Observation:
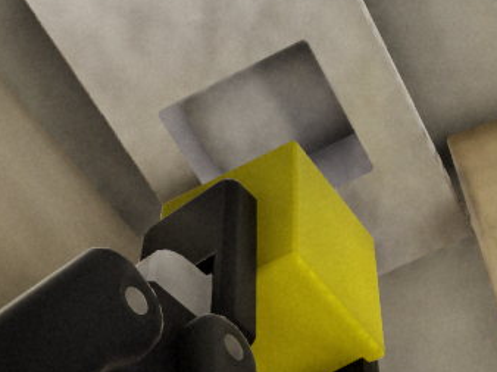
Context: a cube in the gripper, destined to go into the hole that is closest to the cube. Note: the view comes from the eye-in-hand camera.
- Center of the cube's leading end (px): x=269, y=220
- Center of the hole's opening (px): x=268, y=141
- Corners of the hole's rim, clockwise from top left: x=155, y=112, x=305, y=37, x=375, y=169, x=234, y=235
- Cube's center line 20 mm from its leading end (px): x=268, y=297
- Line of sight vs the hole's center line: 27°
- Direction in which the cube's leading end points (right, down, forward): [-0.01, -0.64, 0.77]
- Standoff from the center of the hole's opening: 7.4 mm
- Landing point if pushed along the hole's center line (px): x=267, y=201

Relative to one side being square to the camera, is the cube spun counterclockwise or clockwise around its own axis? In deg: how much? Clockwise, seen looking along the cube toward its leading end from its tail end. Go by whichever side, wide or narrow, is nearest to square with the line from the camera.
34° counterclockwise

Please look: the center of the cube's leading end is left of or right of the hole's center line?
Left

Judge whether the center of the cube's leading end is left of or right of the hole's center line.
Left

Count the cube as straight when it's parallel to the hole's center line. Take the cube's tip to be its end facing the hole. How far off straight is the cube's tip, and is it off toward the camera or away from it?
11°, toward the camera

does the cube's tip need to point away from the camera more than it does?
yes

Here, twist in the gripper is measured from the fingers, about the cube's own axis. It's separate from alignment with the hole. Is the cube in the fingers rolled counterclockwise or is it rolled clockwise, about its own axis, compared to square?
Clockwise

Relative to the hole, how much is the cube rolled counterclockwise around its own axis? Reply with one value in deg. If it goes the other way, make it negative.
6

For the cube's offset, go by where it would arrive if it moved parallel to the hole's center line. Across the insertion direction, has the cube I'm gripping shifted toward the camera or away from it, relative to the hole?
It has shifted away from the camera.

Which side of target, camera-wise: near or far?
Far.

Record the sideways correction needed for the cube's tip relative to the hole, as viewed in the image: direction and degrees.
Left, 5°

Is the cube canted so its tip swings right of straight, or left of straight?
Right
